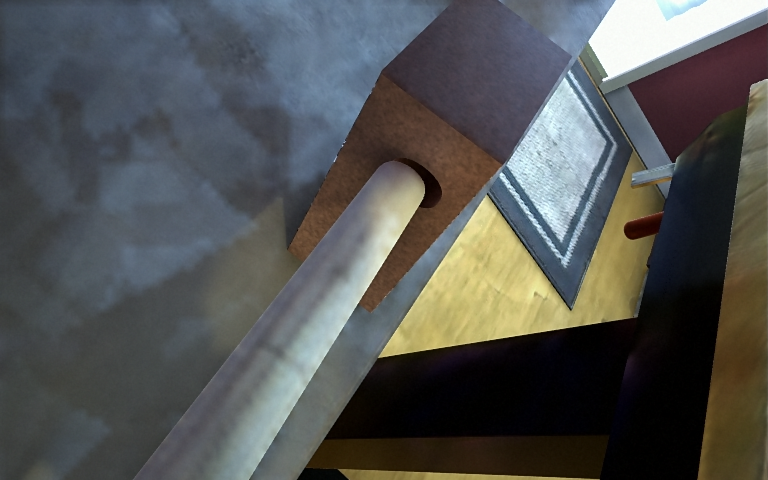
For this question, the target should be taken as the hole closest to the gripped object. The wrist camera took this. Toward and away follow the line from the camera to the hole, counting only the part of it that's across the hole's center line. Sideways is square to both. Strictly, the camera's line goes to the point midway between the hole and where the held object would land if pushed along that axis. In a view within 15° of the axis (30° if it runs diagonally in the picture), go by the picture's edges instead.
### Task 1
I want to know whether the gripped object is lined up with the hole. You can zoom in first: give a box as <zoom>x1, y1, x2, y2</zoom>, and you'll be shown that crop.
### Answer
<zoom>310, 90, 500, 280</zoom>
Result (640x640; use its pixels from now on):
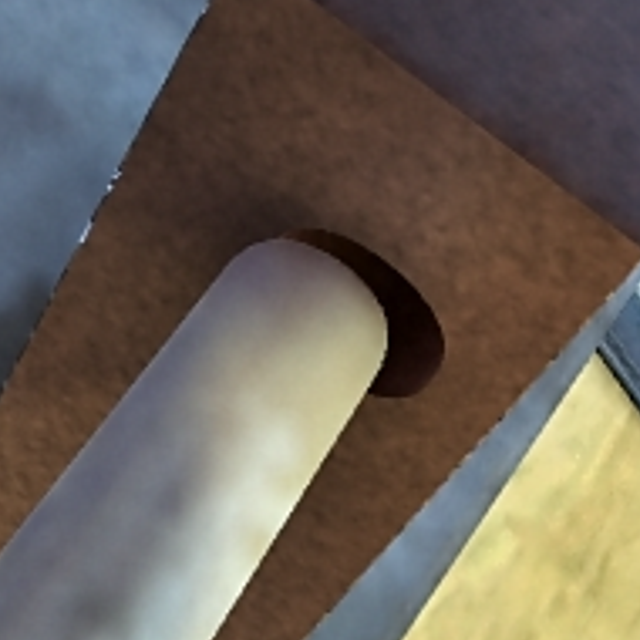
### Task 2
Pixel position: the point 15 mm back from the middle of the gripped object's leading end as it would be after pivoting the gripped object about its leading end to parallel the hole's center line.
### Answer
(204, 438)
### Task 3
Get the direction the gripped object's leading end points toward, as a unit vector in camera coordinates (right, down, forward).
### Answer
[0.37, -0.57, 0.73]
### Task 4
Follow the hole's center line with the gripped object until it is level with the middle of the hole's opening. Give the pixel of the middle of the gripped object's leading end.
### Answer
(331, 278)
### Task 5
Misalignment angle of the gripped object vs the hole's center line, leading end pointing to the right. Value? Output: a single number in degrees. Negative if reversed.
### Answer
-3
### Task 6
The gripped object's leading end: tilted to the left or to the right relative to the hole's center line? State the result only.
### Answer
Left
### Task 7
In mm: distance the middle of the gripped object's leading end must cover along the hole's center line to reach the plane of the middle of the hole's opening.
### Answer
1.4 mm
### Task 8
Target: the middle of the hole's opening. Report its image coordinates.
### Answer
(350, 315)
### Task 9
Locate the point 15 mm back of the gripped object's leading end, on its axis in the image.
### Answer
(230, 423)
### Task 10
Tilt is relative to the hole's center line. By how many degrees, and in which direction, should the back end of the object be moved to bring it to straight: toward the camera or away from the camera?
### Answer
9°, away from the camera
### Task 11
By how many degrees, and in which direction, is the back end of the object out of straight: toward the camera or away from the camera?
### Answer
9°, toward the camera
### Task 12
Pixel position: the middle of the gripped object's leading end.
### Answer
(321, 291)
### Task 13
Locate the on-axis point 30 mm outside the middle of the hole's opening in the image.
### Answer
(106, 631)
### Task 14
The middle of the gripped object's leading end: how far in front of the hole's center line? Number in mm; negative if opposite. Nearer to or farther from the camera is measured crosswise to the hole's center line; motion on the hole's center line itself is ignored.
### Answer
1.5
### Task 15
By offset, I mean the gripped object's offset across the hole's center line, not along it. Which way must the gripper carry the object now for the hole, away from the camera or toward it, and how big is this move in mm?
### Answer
Away from the camera, 1.5 mm.
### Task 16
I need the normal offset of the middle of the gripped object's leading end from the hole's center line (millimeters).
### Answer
2.8 mm
